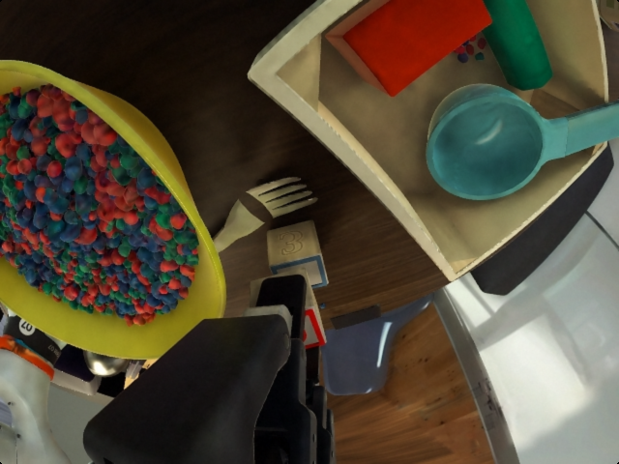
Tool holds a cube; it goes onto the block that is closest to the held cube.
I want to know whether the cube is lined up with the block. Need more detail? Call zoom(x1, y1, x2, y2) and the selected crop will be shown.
zoom(200, 190, 380, 370)
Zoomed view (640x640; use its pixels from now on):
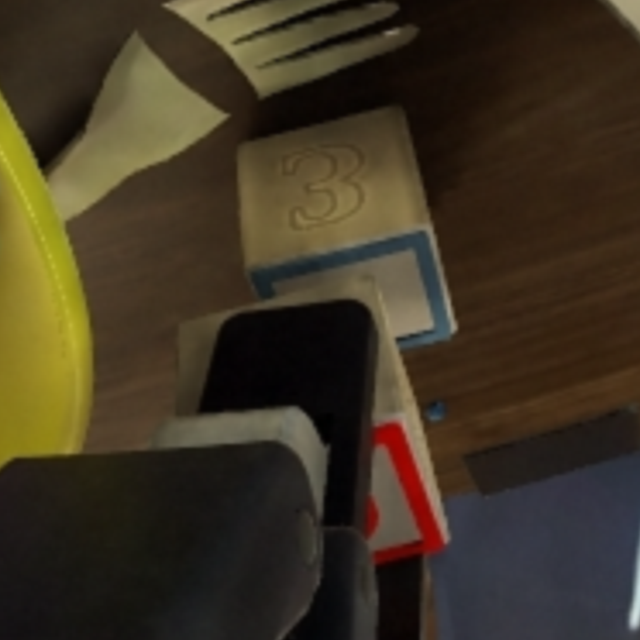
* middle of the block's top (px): [357, 309]
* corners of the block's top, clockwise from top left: [246, 276], [428, 233], [455, 337], [296, 374]
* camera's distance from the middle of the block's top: 15.5 cm
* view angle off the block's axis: 52 degrees
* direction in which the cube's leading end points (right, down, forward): [-0.15, -0.50, 0.85]
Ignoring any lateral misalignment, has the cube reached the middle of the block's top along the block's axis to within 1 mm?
no
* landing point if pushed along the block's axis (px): [297, 315]
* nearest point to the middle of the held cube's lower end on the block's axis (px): [365, 360]
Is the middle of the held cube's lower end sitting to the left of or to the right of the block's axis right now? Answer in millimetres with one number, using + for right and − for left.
-9.8
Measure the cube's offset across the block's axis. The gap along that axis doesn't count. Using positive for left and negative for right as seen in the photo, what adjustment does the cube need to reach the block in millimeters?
-9.8 mm
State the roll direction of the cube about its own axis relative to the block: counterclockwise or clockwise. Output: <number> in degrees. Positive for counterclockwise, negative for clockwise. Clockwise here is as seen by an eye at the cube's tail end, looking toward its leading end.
1
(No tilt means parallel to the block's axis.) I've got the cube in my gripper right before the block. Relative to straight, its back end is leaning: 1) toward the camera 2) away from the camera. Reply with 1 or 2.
1
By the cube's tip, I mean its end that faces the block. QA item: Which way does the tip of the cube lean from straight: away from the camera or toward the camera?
The tip leans 12° away from the camera.
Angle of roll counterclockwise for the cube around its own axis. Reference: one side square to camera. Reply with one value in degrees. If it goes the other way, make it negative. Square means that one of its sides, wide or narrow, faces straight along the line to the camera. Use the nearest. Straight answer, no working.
12
